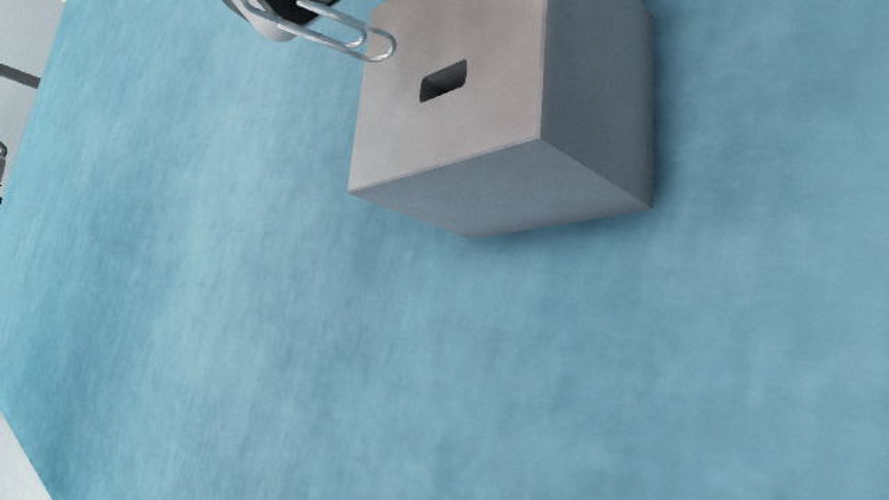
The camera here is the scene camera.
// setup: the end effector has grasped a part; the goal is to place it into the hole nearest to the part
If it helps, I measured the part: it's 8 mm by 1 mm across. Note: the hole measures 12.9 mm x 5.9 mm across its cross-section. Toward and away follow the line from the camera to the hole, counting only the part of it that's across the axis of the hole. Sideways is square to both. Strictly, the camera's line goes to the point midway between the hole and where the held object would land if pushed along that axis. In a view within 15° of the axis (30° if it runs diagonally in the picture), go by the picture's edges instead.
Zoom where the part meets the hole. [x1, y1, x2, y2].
[270, 0, 560, 290]
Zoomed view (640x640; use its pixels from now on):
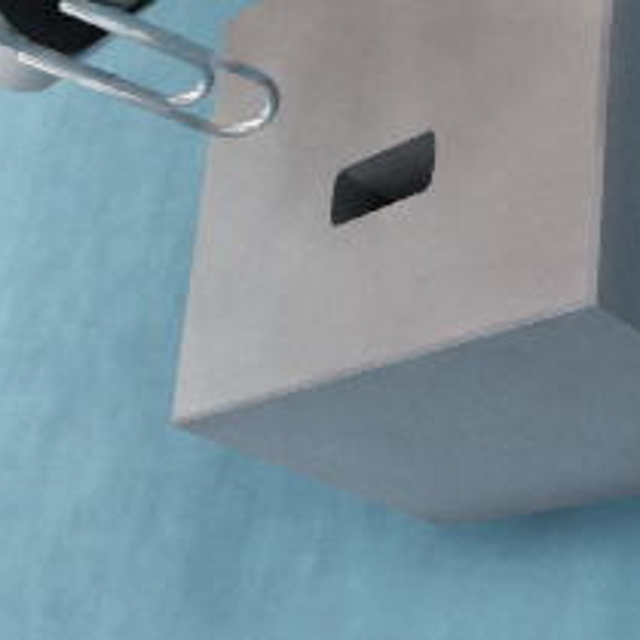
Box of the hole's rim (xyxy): [328, 126, 438, 229]
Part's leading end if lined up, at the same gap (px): (275, 113)
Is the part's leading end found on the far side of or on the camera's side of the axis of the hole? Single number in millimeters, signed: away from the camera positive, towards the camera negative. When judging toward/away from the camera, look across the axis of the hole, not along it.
+0.2
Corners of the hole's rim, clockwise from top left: (334, 172), (438, 126), (432, 187), (328, 229)
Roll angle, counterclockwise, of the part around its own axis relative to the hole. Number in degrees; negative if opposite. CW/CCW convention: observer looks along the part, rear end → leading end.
+15
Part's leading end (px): (271, 118)
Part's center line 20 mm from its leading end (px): (50, 26)
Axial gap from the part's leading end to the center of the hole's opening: 12.7 mm
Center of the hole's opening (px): (381, 179)
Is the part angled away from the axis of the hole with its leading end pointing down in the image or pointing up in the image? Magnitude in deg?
Up, 8°
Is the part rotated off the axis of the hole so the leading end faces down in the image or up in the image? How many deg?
Up, 8°
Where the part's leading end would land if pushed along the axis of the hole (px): (377, 184)
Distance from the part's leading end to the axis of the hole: 0.6 mm
